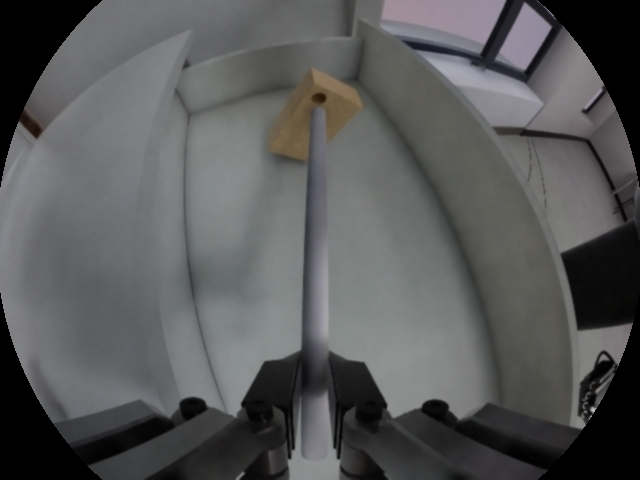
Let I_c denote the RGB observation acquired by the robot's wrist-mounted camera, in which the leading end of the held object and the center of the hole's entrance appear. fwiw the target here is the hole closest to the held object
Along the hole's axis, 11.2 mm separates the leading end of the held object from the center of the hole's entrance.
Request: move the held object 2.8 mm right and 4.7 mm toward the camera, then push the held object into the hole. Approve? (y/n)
No. Swing the held object's back end 6 degrees right and 9 degrees away from the camera, pivoting on its leading end. Then make that move, and push it straight in.
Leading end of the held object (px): [318, 111]
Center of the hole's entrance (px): [319, 98]
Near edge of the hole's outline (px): [317, 92]
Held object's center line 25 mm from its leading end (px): [317, 128]
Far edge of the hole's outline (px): [320, 104]
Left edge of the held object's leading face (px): [311, 112]
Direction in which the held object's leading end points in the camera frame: [0.00, -0.90, 0.44]
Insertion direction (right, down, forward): [-0.12, -0.94, 0.32]
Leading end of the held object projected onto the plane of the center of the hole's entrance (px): [316, 103]
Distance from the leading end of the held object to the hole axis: 5.4 mm
